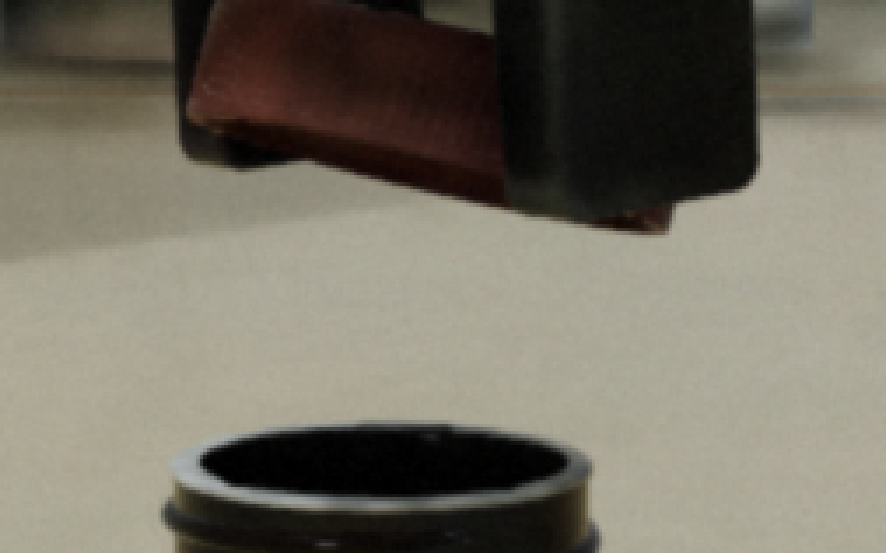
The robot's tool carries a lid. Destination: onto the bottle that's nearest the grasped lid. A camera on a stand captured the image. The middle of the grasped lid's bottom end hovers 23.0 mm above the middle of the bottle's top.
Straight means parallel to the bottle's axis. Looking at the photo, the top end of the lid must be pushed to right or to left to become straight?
left
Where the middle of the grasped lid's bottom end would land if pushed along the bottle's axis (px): [426, 447]
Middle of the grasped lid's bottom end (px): [426, 174]
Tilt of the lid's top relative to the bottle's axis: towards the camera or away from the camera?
Away
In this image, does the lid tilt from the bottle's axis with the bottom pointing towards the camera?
Yes
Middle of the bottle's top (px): [381, 461]
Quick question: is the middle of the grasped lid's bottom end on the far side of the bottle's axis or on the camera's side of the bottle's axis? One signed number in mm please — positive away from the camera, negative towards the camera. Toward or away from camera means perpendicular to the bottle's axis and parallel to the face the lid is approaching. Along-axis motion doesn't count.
6
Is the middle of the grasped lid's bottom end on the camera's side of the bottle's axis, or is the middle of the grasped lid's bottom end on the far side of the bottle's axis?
Far side
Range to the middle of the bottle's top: 84.7 cm
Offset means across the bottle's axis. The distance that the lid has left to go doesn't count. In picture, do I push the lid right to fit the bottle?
No
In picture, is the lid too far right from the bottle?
Yes
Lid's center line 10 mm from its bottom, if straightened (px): [426, 54]
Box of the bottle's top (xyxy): [168, 420, 593, 503]
